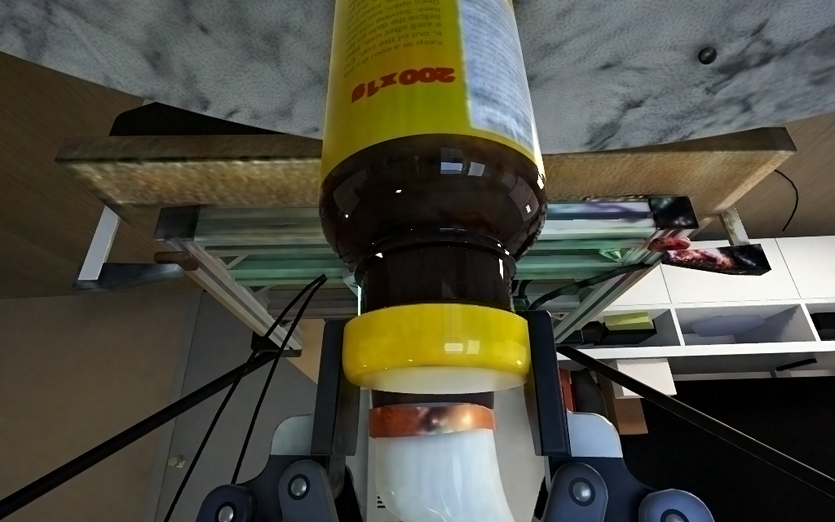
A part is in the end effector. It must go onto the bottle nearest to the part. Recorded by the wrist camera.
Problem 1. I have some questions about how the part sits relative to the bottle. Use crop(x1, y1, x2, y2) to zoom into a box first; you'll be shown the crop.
crop(340, 250, 600, 510)
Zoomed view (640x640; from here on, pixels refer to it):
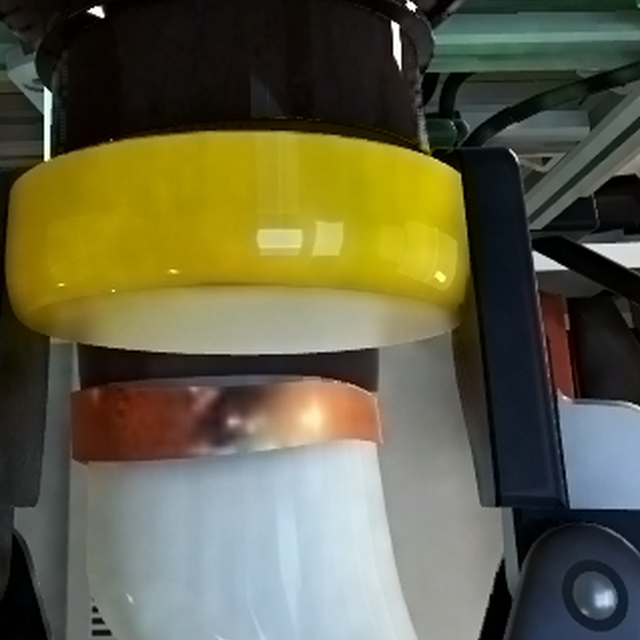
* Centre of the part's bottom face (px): (238,203)
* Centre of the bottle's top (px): (238,184)
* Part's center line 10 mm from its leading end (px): (239,284)
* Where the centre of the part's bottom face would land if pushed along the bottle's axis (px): (237,176)
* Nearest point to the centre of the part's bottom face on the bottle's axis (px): (239,211)

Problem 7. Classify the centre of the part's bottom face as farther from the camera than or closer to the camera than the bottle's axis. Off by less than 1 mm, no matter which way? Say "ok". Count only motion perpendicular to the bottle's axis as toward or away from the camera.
Closer

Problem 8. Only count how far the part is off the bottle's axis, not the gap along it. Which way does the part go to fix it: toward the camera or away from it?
Away from the camera, 4 mm.

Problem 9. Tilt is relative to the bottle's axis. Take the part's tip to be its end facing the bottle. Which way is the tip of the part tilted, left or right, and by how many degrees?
Right, 2 degrees
